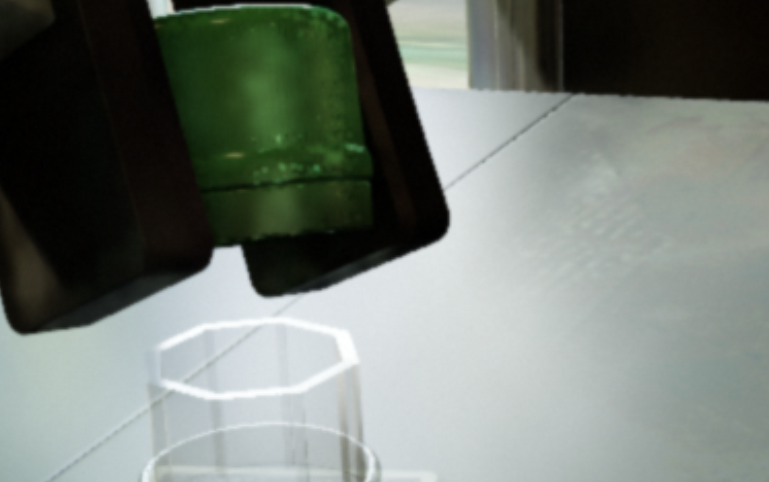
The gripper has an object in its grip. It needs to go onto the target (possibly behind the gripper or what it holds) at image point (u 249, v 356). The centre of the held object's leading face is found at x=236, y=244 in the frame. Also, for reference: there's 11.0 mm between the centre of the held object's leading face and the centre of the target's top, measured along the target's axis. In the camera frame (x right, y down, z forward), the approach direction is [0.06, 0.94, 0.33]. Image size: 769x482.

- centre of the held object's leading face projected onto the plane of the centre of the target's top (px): x=245, y=356
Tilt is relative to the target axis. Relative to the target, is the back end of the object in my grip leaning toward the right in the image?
No
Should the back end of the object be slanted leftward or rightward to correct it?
It should be slanted rightward.
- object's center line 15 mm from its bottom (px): x=217, y=79
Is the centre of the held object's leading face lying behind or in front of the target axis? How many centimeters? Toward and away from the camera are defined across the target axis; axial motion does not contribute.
0.00 cm
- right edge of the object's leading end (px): x=374, y=228
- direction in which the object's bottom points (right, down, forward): [0.11, 0.99, 0.01]
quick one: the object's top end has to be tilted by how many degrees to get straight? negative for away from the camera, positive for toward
+18.5°
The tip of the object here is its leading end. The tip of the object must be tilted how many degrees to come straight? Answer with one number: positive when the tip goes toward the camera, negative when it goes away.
-18.5°
